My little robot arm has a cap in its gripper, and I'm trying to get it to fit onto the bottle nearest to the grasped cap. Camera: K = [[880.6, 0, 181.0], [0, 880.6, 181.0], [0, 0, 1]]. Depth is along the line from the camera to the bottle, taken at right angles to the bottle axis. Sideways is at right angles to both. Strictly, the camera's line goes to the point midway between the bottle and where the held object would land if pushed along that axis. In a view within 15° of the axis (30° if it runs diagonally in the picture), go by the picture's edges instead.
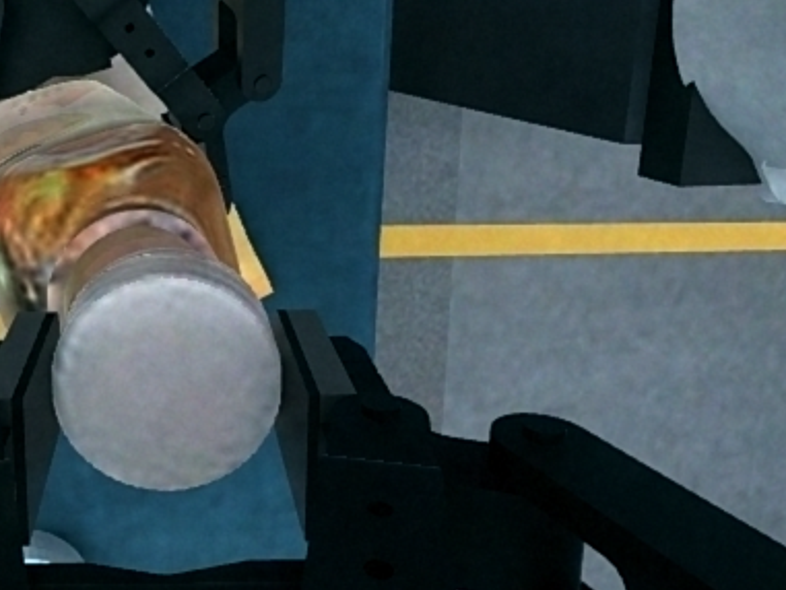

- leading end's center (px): (167, 348)
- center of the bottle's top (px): (147, 314)
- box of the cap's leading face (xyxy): [61, 246, 271, 445]
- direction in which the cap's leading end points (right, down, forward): [-0.02, -0.20, 0.98]
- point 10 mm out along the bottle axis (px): (157, 332)
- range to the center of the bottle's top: 18.1 cm
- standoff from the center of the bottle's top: 18 mm
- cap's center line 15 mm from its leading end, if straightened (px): (186, 382)

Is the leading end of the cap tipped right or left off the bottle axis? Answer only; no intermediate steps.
right

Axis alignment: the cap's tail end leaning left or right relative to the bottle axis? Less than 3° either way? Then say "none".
left

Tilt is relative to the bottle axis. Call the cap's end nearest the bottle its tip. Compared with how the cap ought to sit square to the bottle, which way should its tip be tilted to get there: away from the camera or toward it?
Toward it

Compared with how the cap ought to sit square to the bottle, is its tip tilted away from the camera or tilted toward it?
Away from the camera
